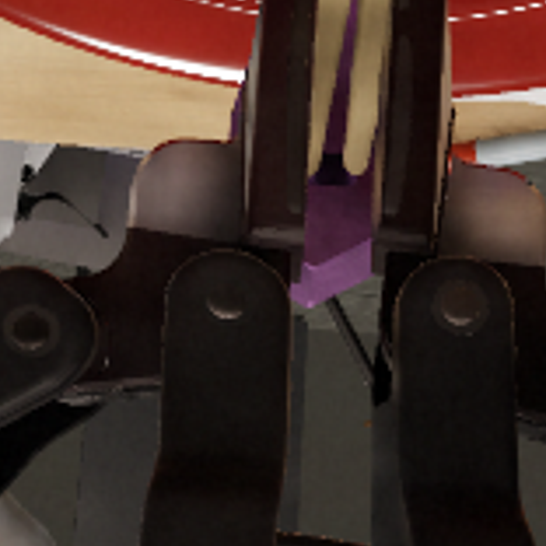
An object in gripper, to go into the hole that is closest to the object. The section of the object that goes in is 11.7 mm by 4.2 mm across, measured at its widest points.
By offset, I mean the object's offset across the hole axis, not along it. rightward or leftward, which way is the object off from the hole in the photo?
rightward
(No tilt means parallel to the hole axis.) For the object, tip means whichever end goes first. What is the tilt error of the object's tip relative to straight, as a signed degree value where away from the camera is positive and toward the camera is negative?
-10°
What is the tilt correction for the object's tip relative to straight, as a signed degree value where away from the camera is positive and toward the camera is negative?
+10°
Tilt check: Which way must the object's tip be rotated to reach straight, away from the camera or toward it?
The tip must be rotated 10° away from the camera.
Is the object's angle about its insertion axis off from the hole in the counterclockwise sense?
Yes.
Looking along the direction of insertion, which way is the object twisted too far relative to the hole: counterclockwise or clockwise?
counterclockwise
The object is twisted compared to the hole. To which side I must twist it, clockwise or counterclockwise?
Clockwise
